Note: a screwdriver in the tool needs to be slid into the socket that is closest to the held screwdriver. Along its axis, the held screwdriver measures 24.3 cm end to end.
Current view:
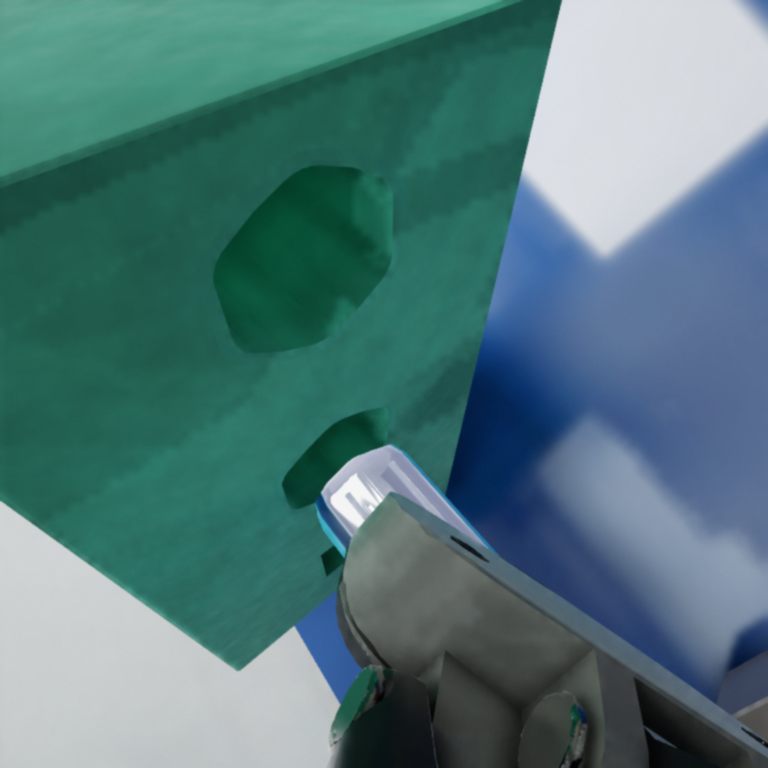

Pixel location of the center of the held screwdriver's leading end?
(350, 474)
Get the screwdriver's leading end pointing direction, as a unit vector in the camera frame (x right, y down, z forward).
[-0.63, -0.67, 0.40]
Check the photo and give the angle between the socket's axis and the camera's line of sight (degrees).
66
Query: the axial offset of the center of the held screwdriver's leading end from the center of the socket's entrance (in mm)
4.4
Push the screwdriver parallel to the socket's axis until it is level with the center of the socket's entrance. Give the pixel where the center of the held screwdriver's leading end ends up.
(337, 459)
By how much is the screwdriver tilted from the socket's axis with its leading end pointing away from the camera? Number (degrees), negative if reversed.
-3
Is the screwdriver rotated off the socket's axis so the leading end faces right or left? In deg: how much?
2° right
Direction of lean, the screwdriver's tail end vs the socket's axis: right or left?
left
